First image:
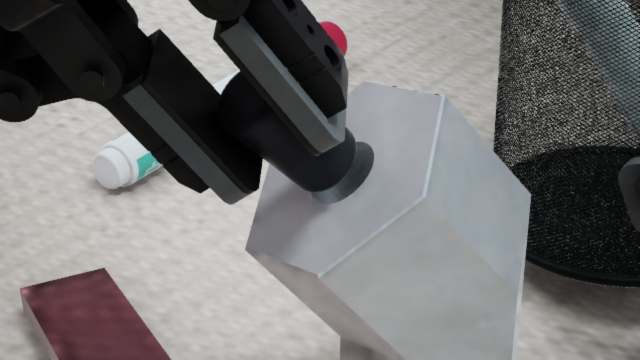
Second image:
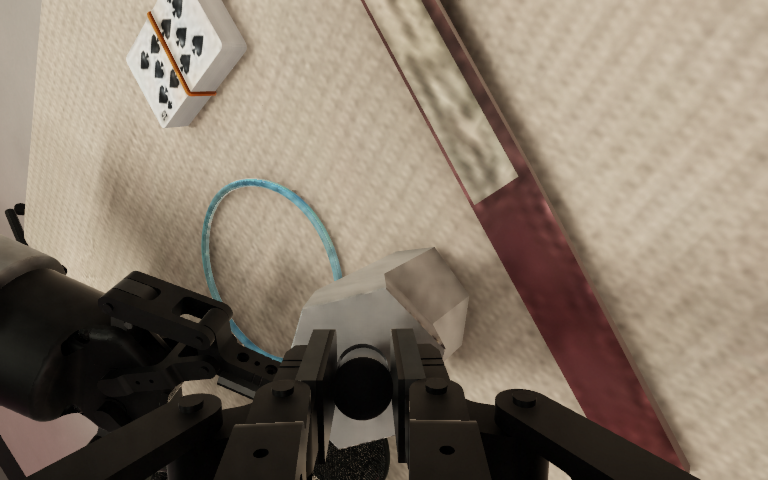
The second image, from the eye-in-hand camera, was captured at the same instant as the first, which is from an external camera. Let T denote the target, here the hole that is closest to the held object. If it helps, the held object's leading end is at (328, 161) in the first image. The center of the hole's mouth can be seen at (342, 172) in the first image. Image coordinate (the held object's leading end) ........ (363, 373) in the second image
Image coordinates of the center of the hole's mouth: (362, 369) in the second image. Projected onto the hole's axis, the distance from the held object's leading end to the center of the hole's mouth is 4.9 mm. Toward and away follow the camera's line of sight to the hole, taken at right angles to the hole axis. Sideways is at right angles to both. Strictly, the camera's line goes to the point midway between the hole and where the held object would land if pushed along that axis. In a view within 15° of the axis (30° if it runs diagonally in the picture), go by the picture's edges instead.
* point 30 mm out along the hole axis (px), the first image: (264, 93)
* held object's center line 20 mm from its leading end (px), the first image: (276, 120)
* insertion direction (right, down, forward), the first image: [0.59, 0.59, 0.56]
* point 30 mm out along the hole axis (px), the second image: (360, 401)
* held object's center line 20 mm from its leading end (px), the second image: (362, 382)
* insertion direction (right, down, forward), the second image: [-0.02, -0.05, 1.00]
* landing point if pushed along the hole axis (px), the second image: (363, 368)
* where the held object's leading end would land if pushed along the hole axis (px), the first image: (340, 173)
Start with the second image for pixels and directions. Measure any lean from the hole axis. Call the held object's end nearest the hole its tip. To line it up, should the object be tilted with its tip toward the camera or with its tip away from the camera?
Tilt it 10° with its tip toward the camera.
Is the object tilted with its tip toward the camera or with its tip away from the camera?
It's tilted 10° with its tip away from the camera.
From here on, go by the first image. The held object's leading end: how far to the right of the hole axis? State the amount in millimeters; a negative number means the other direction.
-0.4
